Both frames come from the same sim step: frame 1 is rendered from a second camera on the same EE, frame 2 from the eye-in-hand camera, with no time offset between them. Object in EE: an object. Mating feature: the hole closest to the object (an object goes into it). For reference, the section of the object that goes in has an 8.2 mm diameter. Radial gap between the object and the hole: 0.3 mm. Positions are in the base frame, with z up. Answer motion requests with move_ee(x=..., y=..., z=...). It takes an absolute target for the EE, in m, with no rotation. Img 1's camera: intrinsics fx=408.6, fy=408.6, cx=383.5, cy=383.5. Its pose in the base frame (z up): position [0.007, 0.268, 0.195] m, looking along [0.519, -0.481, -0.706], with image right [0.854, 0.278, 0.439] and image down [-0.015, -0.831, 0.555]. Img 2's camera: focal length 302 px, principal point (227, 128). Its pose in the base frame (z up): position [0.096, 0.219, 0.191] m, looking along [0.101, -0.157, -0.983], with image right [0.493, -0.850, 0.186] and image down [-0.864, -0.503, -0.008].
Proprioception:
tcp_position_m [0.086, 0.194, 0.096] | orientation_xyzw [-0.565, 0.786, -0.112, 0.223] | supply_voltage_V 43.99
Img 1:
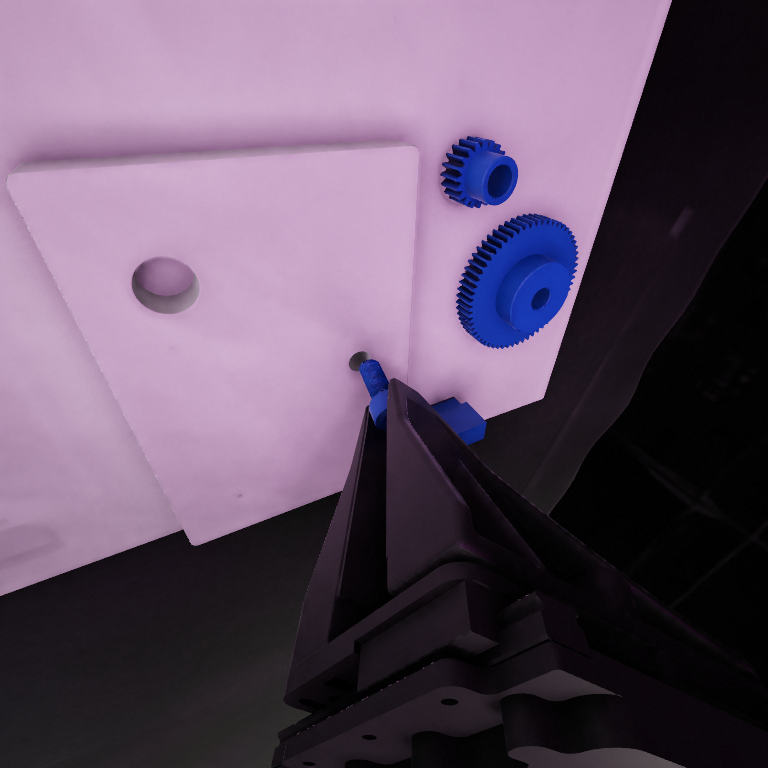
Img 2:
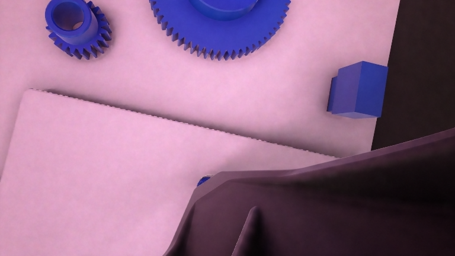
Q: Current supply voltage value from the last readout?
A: 43.99 V
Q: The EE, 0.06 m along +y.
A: move_ee(x=0.086, y=0.254, z=0.096)
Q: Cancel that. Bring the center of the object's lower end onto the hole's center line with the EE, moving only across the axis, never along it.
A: move_ee(x=0.086, y=0.192, z=0.096)
